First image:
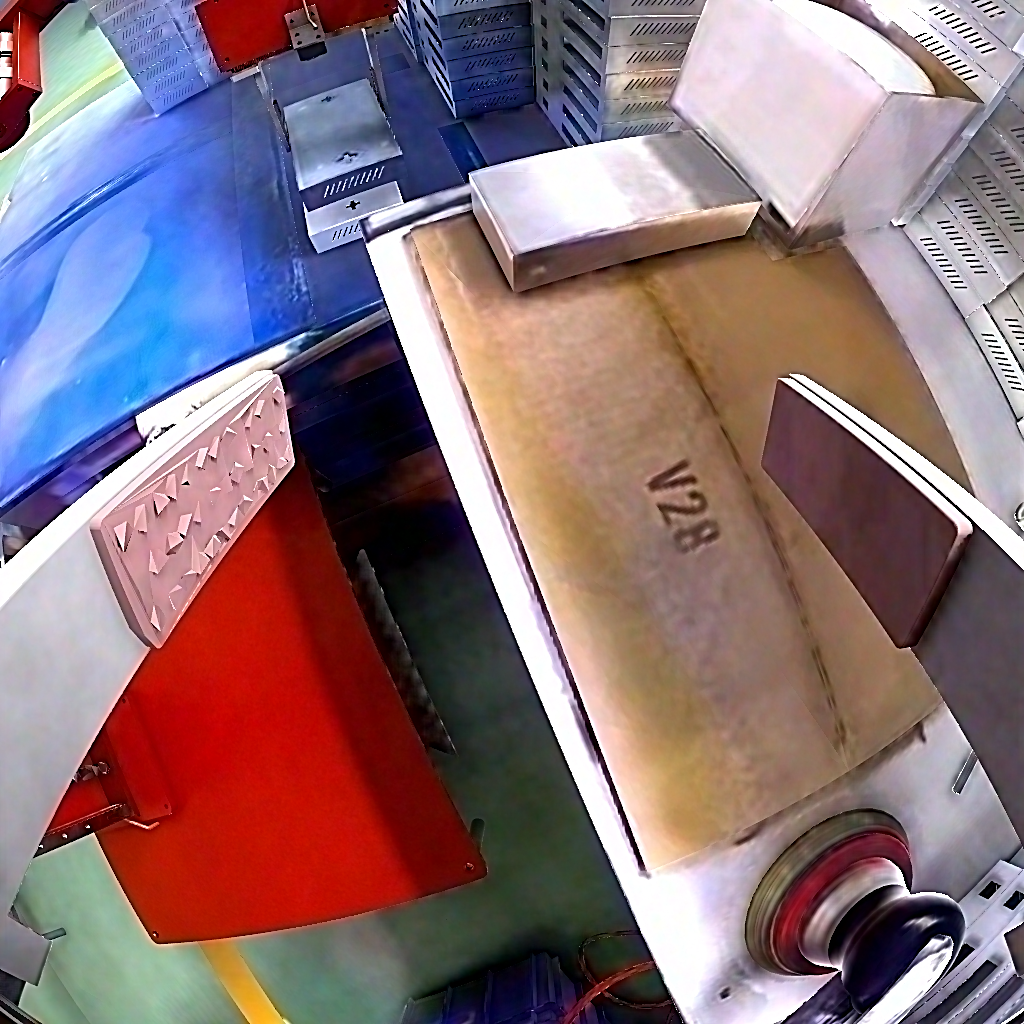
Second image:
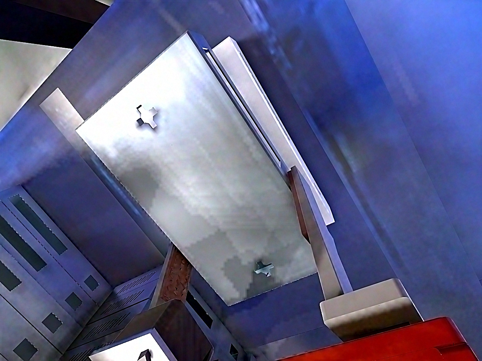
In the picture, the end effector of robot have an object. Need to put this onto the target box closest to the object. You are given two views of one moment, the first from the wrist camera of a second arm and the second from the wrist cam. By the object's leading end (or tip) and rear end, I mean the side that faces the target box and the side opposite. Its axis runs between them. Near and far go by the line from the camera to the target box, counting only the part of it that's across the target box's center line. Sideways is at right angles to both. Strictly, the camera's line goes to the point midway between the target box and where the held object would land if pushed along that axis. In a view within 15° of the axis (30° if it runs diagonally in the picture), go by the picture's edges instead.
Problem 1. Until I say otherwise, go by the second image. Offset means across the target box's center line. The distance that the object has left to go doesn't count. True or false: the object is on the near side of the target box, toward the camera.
False
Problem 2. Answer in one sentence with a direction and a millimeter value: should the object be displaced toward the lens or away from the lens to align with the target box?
It should be displaced 6 mm toward the lens.
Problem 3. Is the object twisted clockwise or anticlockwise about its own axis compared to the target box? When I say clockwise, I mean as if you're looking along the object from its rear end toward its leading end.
Anticlockwise
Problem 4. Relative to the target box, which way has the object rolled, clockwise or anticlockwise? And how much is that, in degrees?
2° anticlockwise
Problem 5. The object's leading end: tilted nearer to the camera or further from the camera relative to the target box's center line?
Nearer
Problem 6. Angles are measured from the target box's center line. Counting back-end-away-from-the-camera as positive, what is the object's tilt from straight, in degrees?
2 degrees
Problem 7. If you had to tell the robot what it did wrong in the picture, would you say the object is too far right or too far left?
I'd say it's too far left.
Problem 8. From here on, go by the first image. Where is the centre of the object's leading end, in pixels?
(343, 147)
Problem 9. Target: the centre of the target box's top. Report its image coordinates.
(342, 167)
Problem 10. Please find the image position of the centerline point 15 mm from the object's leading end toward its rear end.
(339, 136)
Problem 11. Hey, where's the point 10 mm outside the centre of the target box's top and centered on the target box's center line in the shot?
(340, 161)
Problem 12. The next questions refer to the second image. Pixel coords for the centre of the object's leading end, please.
(221, 181)
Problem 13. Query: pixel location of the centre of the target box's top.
(236, 166)
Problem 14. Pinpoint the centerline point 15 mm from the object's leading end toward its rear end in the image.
(216, 190)
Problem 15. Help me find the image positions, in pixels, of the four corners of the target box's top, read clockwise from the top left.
(132, 108), (229, 35), (335, 222), (241, 262)
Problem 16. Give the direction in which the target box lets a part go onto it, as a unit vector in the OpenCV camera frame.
[0.15, -0.36, 0.92]
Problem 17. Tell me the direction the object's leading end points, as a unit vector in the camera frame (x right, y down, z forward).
[0.14, -0.40, 0.90]
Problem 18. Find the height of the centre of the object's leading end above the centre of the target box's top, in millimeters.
26
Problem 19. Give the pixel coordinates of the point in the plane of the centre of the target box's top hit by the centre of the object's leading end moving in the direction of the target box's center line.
(228, 169)
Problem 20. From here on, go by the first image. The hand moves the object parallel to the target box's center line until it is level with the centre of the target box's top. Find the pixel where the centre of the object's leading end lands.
(349, 165)
